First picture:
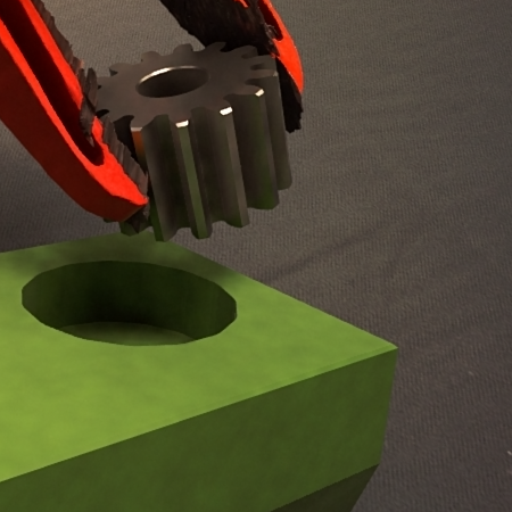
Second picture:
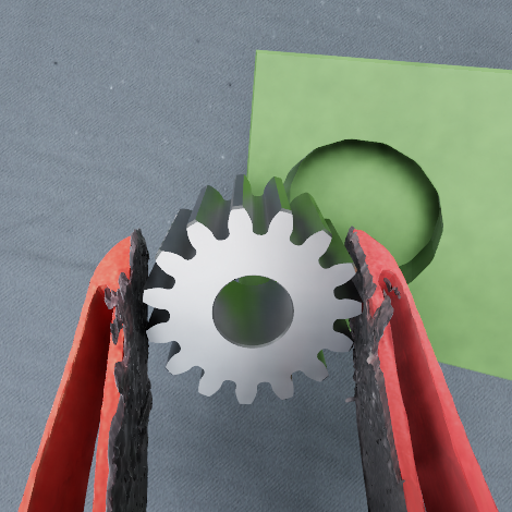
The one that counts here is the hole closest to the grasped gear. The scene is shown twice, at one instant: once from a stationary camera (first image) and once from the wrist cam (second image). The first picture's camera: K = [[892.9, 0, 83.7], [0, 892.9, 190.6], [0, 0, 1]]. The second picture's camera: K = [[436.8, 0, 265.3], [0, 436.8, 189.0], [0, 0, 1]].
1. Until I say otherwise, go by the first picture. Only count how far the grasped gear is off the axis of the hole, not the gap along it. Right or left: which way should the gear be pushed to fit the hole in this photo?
It should be pushed to the left.
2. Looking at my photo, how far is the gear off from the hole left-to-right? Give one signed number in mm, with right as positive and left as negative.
+11.7 mm
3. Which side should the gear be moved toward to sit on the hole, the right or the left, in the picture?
left
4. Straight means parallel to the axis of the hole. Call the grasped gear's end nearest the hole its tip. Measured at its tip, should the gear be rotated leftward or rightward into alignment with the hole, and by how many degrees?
Leftward, 14.1°
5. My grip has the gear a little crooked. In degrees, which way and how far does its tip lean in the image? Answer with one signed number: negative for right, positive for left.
-14.1°
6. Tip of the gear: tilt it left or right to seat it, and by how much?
Left by 14.1°
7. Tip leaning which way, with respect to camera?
Away from the camera.
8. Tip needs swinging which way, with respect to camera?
Toward the camera.
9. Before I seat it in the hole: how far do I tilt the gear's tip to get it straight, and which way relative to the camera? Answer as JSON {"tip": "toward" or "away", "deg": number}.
{"tip": "toward", "deg": 14.2}
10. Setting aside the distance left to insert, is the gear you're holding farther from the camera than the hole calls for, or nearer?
Farther
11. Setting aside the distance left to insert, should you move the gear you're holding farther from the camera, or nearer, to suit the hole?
Nearer
